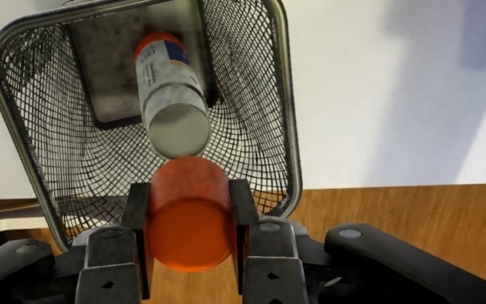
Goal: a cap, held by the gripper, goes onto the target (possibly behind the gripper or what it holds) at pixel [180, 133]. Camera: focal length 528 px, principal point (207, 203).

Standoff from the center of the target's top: 30.5 mm
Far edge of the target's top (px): (187, 161)
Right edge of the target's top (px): (211, 125)
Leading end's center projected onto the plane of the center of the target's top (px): (180, 152)
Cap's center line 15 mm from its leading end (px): (191, 218)
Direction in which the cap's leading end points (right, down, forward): [-0.05, -0.53, 0.84]
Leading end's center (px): (190, 192)
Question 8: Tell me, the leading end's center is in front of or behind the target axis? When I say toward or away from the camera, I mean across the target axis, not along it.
Behind
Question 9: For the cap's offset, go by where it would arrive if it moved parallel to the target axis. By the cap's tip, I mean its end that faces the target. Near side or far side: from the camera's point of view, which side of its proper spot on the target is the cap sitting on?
Far side
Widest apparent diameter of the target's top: 64 px
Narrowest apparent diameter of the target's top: 58 px
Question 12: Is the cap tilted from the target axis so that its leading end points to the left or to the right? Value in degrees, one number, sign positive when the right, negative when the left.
6
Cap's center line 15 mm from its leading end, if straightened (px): (196, 217)
